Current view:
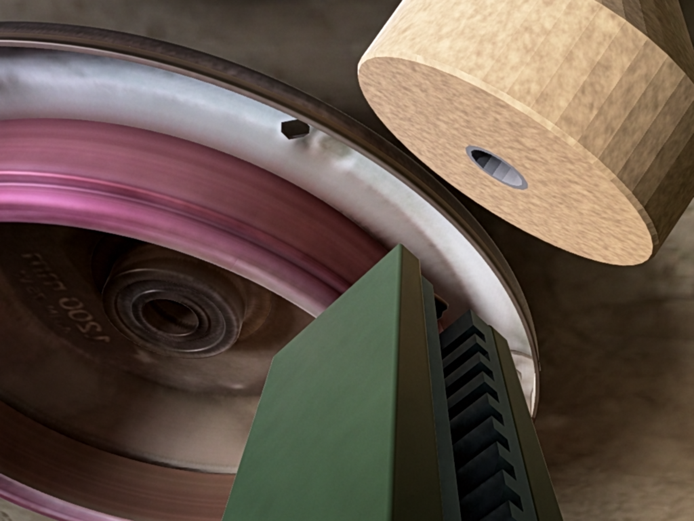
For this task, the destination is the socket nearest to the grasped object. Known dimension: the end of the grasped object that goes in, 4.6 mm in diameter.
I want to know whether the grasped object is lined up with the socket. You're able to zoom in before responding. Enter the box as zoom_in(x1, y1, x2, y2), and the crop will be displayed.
zoom_in(360, 80, 610, 330)
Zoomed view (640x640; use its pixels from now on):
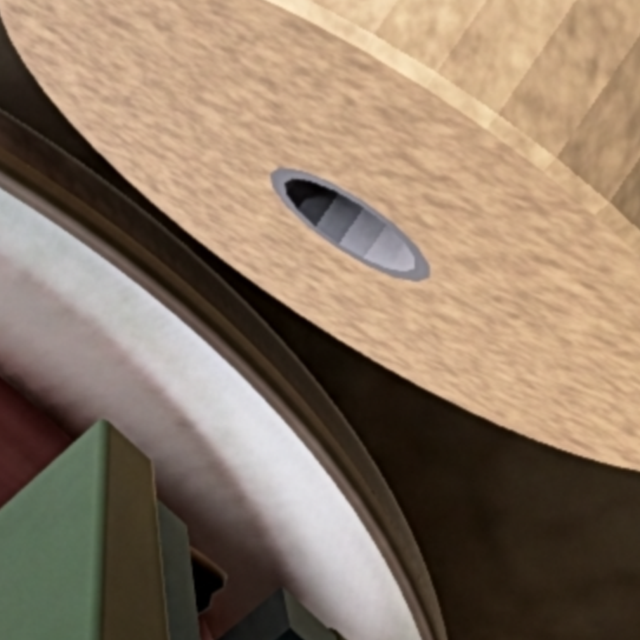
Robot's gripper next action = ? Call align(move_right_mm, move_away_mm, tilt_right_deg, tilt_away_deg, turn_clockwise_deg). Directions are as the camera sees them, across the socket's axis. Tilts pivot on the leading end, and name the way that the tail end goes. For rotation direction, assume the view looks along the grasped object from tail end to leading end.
align(-2.8, -2.5, 2, -2, 0)
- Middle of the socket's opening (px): [349, 225]
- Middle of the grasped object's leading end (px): [193, 551]
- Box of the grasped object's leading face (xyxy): [155, 523, 231, 578]
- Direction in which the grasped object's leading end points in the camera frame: [0.59, -0.81, 0.03]
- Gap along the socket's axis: 17.7 mm
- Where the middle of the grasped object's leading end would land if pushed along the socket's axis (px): [387, 267]
